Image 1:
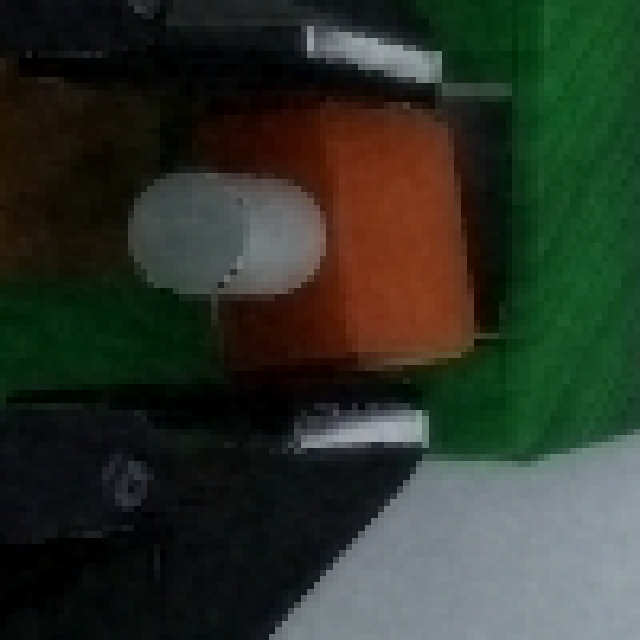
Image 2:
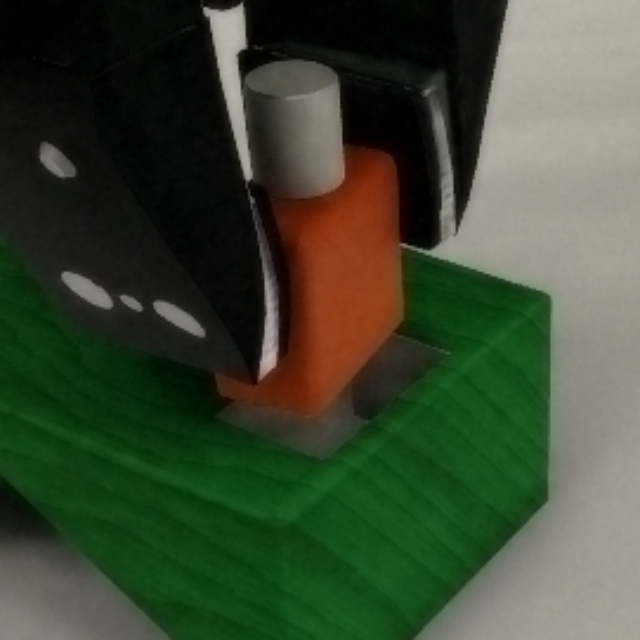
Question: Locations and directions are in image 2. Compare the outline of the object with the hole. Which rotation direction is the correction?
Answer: Clockwise

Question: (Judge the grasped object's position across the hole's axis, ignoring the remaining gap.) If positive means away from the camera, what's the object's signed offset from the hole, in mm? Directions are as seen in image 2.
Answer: -2.5 mm

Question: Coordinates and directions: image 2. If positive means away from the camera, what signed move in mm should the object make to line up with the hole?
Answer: +2.5 mm

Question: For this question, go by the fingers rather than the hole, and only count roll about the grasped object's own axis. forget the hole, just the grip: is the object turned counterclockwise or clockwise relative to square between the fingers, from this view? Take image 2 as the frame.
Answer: counterclockwise

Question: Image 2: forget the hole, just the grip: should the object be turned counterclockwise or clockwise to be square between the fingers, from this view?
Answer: clockwise

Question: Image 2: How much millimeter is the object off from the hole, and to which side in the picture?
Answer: 2.4 mm to the left

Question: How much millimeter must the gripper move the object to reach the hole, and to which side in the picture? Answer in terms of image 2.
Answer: 2.4 mm to the right

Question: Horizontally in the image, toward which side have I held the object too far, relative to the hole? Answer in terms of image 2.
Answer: The left.
